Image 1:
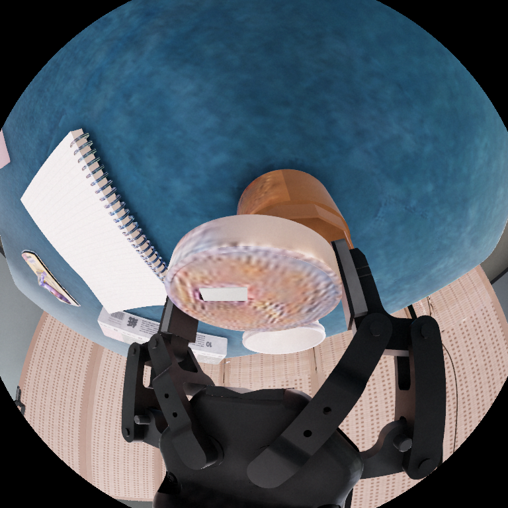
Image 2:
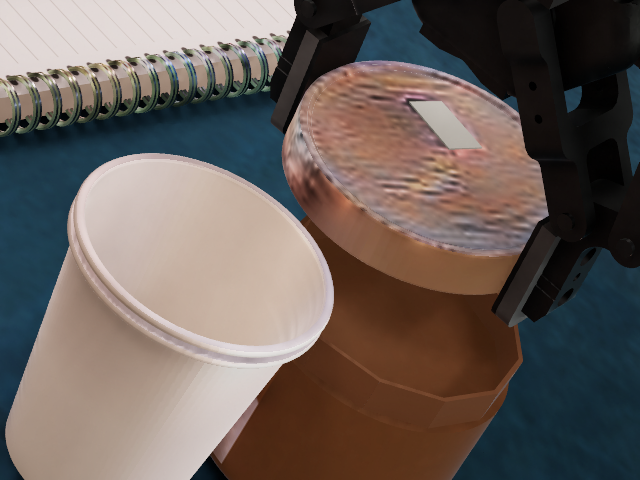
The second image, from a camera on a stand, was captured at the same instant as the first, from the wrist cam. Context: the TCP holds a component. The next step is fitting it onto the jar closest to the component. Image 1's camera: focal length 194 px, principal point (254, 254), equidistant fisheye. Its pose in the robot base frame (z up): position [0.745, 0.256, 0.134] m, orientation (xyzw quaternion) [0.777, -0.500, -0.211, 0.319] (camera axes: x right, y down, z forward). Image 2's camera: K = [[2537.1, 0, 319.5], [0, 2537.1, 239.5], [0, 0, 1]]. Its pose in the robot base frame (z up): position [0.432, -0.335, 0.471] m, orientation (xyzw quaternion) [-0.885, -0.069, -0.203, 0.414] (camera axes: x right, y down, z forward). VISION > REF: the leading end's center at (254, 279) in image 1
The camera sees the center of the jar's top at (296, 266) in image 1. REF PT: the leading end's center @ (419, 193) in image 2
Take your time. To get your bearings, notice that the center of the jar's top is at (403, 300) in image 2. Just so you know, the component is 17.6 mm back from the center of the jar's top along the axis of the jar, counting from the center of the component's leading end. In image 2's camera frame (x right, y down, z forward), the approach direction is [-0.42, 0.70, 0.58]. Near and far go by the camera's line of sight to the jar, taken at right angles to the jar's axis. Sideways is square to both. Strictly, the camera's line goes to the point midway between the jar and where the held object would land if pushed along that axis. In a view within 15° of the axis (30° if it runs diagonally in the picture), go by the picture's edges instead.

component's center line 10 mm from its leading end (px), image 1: (253, 297)
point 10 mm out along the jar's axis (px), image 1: (298, 279)
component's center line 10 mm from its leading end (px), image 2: (431, 167)
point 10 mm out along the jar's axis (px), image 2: (418, 276)
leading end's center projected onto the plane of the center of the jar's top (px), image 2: (392, 236)
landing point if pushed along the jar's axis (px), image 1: (254, 254)
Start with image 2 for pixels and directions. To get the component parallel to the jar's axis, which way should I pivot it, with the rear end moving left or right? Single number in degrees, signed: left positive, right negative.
-5
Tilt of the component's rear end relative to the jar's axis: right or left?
left
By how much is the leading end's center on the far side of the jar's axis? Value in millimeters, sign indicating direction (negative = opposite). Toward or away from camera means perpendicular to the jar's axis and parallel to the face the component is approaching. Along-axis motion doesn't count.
24.6
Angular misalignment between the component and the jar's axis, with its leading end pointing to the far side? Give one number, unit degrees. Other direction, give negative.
3
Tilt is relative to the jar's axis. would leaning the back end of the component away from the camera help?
yes
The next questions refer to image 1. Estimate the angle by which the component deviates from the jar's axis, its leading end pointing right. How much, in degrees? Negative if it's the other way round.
2
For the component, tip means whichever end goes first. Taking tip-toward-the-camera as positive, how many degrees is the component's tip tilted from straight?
5 degrees
